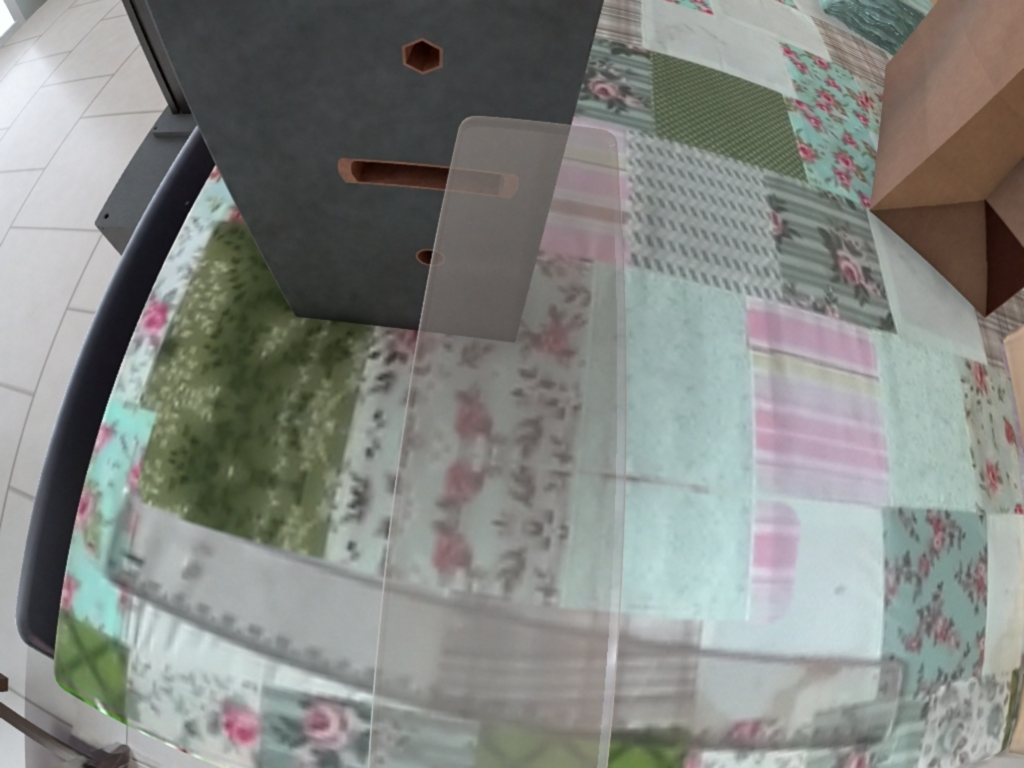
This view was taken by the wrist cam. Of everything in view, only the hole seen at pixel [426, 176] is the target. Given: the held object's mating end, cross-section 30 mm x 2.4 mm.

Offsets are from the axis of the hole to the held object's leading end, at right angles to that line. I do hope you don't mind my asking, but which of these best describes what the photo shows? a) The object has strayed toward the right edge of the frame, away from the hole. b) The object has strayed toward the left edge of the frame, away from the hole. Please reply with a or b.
a

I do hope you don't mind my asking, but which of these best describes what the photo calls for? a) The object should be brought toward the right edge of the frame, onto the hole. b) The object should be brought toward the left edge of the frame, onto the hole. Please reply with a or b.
b

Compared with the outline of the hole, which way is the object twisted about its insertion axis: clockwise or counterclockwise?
It's twisted counterclockwise.

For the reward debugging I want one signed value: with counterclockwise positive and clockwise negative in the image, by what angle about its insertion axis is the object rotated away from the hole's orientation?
2.6°

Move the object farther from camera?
Yes
